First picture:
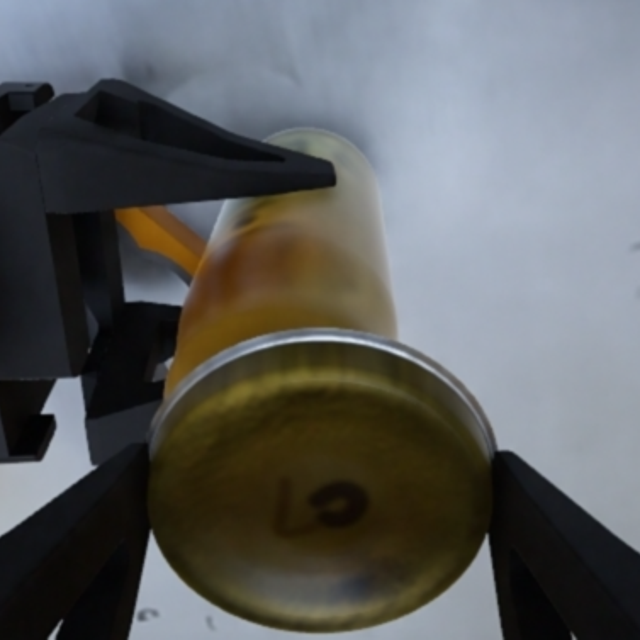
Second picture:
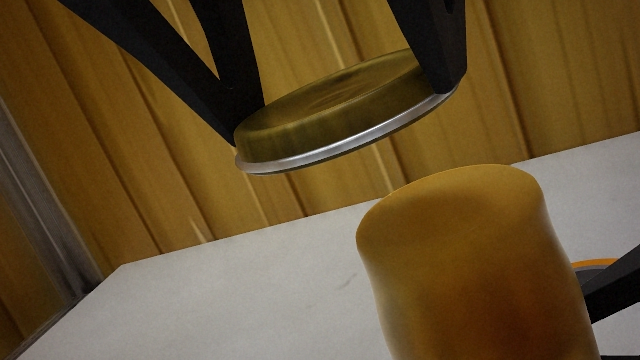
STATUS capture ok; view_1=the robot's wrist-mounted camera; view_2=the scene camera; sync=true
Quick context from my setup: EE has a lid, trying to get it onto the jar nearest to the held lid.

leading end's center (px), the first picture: x=321, y=473
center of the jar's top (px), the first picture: x=278, y=421
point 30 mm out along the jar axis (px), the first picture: x=265, y=533
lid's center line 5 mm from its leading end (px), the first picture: x=320, y=495
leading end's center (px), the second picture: x=347, y=122
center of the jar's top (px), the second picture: x=439, y=199
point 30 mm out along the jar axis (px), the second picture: x=404, y=97
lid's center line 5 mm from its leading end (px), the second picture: x=340, y=104
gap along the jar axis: 30.8 mm
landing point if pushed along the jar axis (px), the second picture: x=388, y=230
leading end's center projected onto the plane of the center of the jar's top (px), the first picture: x=325, y=366
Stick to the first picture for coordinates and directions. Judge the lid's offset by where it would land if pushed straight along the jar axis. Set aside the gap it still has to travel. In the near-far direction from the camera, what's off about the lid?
It's too near the camera.
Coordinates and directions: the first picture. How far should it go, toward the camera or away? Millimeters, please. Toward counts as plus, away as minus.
-15.4 mm
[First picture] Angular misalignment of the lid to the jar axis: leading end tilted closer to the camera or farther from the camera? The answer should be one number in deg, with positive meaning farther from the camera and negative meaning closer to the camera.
2
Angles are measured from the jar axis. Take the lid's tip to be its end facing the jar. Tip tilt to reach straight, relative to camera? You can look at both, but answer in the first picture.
2° toward the camera.
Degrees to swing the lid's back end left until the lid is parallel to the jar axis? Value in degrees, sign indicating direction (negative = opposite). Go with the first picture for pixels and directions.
1
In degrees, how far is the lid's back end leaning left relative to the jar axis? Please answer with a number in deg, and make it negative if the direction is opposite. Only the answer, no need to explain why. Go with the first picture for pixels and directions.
-1
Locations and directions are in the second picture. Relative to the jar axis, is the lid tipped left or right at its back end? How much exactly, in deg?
1° left
